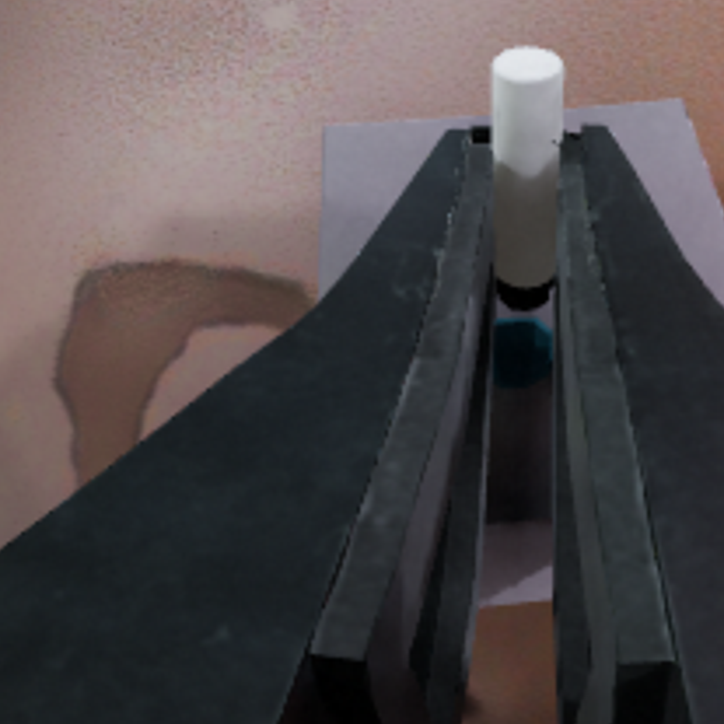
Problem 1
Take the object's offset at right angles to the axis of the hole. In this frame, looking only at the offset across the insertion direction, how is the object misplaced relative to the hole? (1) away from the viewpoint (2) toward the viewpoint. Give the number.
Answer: 1
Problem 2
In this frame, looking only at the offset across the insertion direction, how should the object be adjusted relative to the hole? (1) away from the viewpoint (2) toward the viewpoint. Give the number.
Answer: 2
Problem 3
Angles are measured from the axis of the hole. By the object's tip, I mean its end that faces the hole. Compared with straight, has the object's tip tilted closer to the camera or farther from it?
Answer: Closer to the camera.
